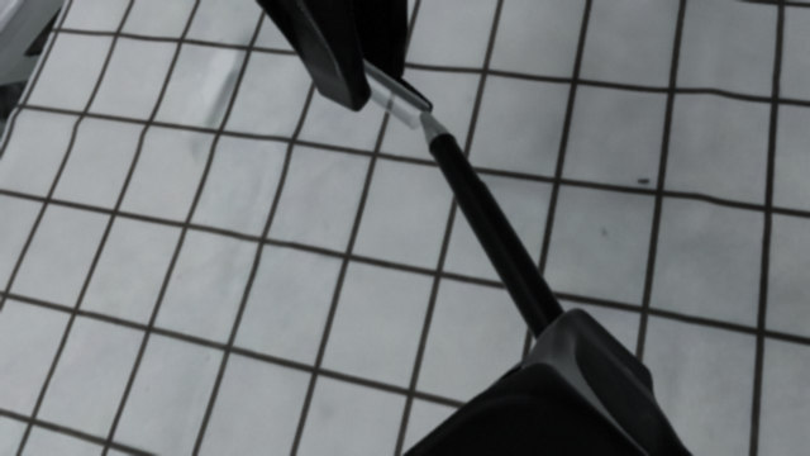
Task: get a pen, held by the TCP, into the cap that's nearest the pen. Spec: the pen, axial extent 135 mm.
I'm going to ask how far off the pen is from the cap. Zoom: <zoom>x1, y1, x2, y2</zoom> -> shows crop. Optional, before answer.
<zoom>350, 50, 510, 210</zoom>
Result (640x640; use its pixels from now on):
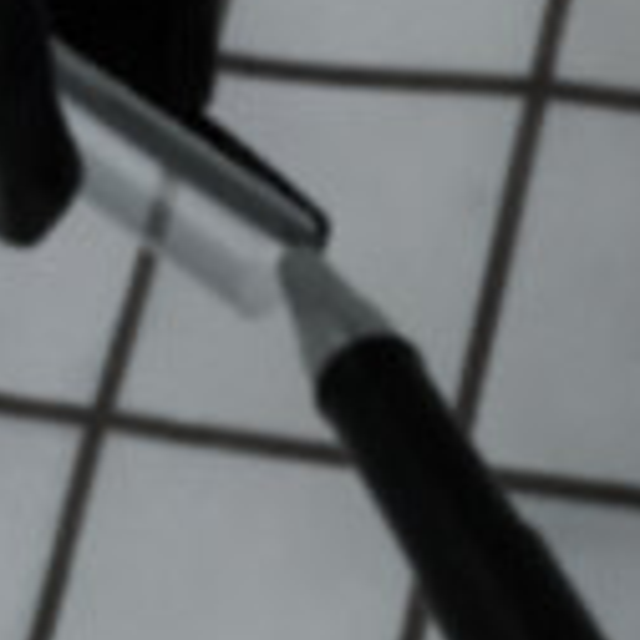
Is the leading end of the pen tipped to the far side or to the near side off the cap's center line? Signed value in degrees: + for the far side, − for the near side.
+24
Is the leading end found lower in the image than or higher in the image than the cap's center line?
higher
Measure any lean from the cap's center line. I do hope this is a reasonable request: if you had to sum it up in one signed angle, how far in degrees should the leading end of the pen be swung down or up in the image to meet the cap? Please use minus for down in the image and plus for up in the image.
-16°
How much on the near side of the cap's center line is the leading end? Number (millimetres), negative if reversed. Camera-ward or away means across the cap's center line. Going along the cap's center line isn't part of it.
+6
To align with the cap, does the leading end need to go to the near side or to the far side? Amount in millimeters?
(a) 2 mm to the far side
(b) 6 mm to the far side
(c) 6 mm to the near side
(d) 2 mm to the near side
b
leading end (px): [296, 261]
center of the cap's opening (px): [278, 268]
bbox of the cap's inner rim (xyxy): [240, 220, 316, 316]
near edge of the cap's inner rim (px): [256, 254]
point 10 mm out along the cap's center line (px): [370, 334]
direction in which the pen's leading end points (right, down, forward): [-0.32, -0.69, 0.64]
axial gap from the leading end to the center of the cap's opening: 4 mm
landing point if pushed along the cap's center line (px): [259, 235]
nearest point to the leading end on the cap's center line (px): [314, 294]
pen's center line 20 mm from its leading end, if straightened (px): [493, 399]
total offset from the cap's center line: 6 mm
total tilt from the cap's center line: 29°
